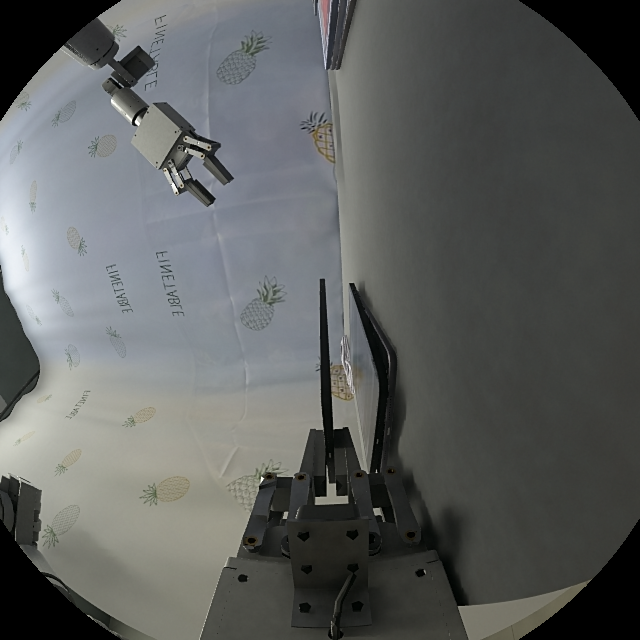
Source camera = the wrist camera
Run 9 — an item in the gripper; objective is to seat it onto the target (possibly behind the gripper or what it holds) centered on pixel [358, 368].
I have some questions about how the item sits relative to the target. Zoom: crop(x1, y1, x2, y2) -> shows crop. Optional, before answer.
crop(130, 240, 490, 600)
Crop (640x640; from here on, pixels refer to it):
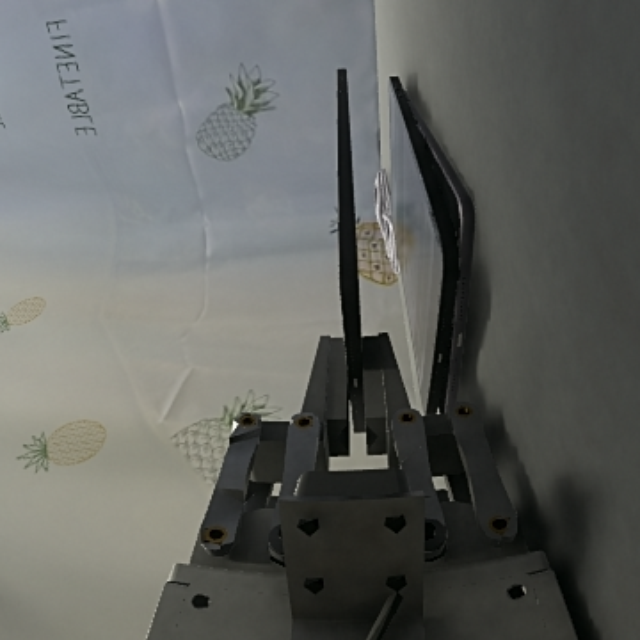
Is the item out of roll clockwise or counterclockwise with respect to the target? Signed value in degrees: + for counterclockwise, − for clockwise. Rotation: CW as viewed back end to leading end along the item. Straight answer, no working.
-2.7
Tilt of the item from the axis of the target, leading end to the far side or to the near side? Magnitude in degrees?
0.0°
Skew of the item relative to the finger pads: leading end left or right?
right
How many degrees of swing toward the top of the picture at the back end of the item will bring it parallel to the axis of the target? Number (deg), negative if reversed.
-0.8
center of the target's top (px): (407, 229)
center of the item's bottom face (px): (356, 233)
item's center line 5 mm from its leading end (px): (347, 234)
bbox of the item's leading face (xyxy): [346, 62, 366, 439]
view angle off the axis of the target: 83.6°
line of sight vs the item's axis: 89.9°
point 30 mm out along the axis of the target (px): (358, 232)
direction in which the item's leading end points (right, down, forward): [1.00, -0.06, -0.03]
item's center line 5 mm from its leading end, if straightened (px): (347, 234)
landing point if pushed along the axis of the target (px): (410, 229)
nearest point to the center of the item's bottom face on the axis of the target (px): (356, 232)
